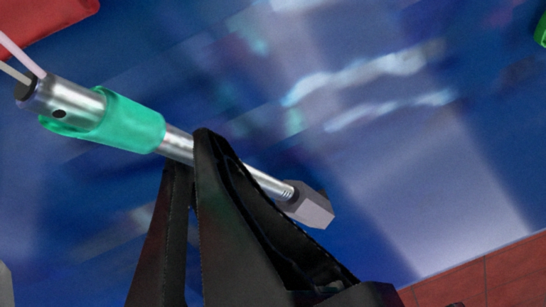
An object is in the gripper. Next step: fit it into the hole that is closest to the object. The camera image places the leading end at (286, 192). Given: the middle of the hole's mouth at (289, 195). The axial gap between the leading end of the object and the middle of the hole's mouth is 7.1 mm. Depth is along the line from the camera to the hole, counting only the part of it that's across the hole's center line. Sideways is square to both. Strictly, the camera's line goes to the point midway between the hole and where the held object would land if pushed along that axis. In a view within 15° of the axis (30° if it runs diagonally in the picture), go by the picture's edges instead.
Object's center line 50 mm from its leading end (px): (230, 169)
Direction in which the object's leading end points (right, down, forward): [0.48, 0.27, 0.83]
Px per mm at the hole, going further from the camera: 1.6
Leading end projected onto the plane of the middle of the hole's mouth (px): (291, 196)

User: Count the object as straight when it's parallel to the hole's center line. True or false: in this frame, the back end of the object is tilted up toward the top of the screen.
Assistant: False
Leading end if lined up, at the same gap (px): (283, 192)
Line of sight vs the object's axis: 29°
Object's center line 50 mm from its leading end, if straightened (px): (233, 160)

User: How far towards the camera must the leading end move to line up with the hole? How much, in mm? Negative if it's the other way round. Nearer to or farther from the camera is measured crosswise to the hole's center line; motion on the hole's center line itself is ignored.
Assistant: -1.6

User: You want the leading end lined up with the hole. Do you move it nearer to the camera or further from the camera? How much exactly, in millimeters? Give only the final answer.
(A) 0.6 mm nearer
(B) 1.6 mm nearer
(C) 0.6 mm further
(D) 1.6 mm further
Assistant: D
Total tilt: 5°
